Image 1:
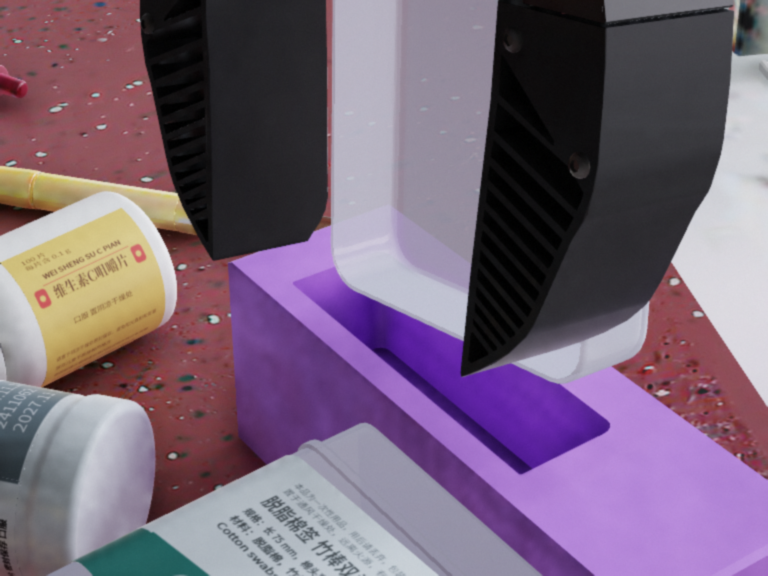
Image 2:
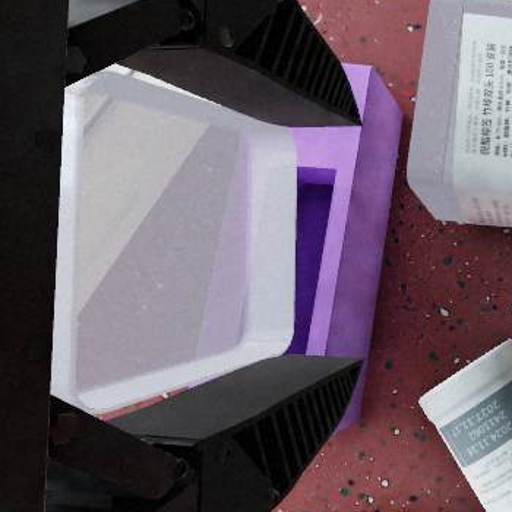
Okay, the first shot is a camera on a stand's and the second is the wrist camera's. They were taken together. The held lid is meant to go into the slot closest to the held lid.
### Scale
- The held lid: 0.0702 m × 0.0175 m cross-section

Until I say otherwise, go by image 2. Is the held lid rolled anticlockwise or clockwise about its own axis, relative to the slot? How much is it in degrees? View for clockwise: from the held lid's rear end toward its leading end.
4 deg anticlockwise

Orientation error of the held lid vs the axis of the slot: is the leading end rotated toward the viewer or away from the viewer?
Toward

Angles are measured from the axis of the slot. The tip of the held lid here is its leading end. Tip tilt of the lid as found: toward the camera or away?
As found, the tip is tilted 6° toward the camera.

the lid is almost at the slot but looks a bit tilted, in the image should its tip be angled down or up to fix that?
its tip should be angled down.

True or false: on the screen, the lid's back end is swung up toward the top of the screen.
False

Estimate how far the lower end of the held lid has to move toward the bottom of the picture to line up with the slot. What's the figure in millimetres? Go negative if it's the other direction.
+9

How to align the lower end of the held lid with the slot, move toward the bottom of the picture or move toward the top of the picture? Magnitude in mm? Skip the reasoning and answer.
9 mm down
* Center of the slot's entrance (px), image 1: (444, 351)
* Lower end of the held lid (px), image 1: (479, 323)
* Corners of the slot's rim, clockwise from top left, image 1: (291, 282), (381, 248), (617, 428), (519, 474)
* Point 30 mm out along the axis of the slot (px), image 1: (447, 221)
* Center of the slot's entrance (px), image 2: (284, 274)
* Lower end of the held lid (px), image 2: (271, 240)
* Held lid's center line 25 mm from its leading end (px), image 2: (214, 240)
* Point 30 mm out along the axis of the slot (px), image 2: (237, 264)
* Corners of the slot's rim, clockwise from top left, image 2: (270, 163), (336, 169), (299, 394), (227, 388)
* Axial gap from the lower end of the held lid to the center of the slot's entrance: 12 mm
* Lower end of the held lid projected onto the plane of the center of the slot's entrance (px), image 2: (287, 245)
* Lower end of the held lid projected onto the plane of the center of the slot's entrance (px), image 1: (477, 374)

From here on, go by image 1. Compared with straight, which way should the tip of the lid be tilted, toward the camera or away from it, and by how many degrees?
Away from the camera, 13°

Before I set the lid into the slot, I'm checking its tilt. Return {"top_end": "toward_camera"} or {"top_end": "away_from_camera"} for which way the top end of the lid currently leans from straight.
{"top_end": "away_from_camera"}
